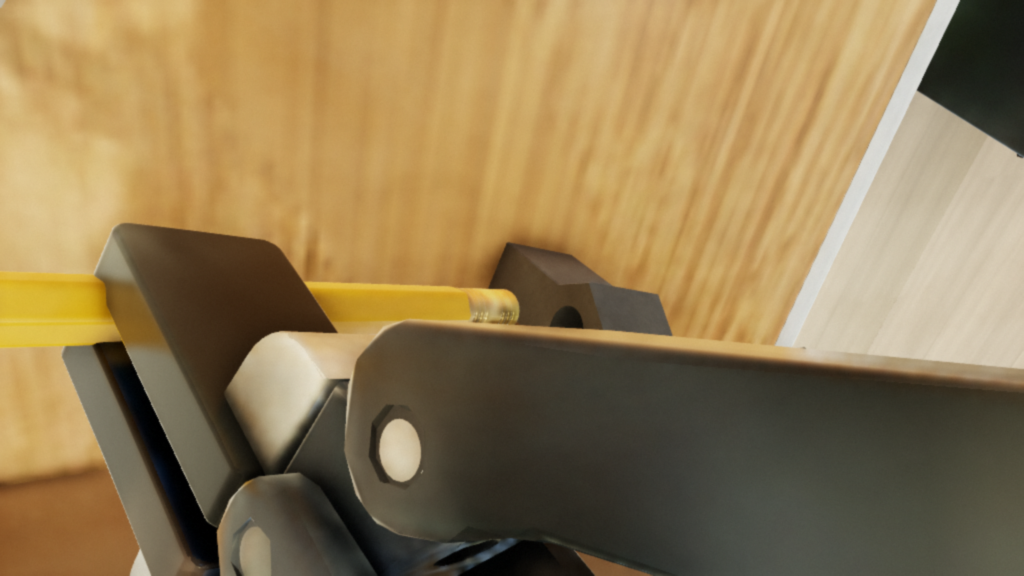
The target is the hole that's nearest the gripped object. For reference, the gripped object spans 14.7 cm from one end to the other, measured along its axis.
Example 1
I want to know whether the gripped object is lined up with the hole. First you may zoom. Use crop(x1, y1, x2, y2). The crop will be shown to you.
crop(340, 110, 670, 440)
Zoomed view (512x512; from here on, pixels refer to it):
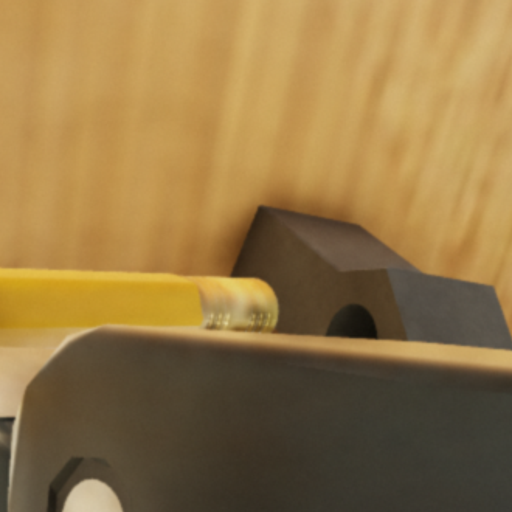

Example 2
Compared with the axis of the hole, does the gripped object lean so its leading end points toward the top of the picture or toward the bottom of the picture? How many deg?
5° up

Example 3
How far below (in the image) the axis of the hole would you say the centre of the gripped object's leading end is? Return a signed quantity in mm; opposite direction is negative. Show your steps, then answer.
Leading end at (253, 311), hole at (350, 347)
Gap along the axis ≈ 17.0 mm
Pushed straight in, it lands at (368, 328)
Its miss has a component of 21.6 px toward the top of the picture
Scale that way ≈ 8.23 px/mm
Offset = 21.6 / 8.23 = 2.6 mm
So: -2.6

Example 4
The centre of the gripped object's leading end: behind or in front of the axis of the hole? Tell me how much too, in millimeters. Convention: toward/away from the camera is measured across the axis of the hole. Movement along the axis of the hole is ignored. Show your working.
Leading end at (253, 311), hole at (350, 347)
Gap along the axis ≈ 17.0 mm
Pushed straight in, it lands at (368, 328)
Its miss has a component of 15.8 px toward the viewer
Scale that way ≈ 5.2 px/mm
Offset = 15.8 / 5.2 = 3.0 mm
So: 3.0 mm in front

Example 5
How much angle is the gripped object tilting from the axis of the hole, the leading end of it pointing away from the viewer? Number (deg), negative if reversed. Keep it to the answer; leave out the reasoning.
+18

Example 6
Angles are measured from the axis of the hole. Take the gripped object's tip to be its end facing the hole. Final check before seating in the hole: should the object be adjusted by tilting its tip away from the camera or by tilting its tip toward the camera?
It should be adjusted by tilting its tip 18° toward the camera.

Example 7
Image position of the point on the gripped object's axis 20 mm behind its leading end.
(133, 311)

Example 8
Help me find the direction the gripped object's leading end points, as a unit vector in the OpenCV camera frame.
[0.60, 0.02, 0.80]

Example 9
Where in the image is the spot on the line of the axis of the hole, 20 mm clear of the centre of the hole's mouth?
(214, 329)

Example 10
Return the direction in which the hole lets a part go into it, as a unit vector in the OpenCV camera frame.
[0.81, 0.13, 0.57]

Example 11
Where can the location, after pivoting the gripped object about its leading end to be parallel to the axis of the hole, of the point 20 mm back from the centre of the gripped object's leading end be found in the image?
(98, 289)

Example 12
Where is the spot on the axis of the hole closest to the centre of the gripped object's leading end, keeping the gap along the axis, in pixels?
(235, 332)
